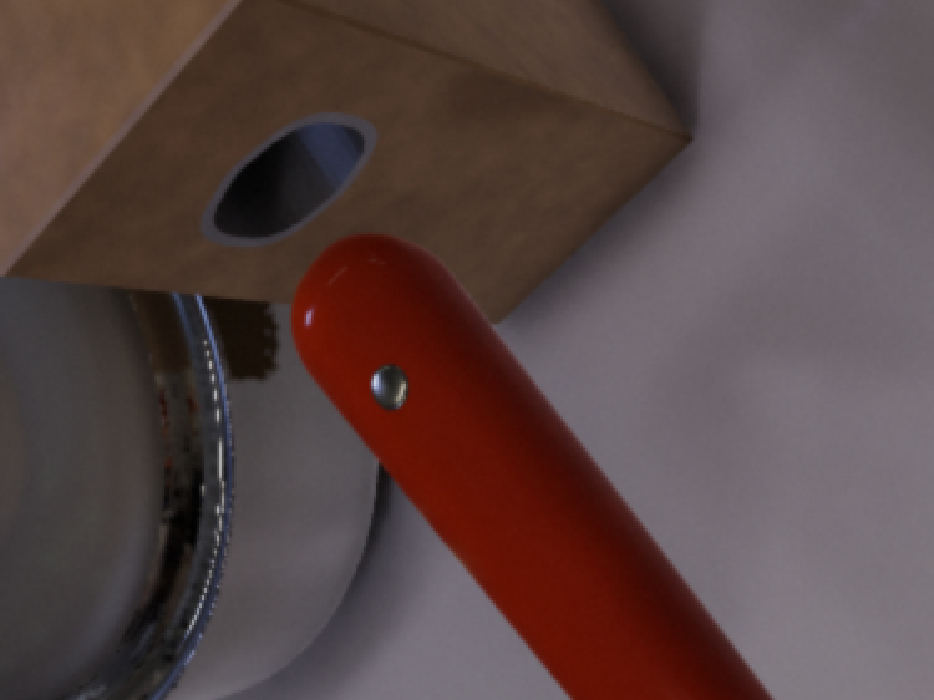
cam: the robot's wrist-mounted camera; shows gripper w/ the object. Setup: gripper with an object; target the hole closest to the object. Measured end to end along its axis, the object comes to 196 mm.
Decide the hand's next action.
Tilt the object's tail end 5° left and 3° to the far side, pivoting on its leading end. Shift the object 0.08 cm right and 0.82 cm to the far side. Then guide it straight in.
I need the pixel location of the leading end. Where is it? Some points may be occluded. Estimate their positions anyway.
[329, 258]
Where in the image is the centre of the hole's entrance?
[289, 182]
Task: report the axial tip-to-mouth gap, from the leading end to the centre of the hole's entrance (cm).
1.43
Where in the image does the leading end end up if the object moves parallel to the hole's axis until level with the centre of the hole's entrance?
[259, 149]
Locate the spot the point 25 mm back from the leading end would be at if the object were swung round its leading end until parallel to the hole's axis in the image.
[454, 452]
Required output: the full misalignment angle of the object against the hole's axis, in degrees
6
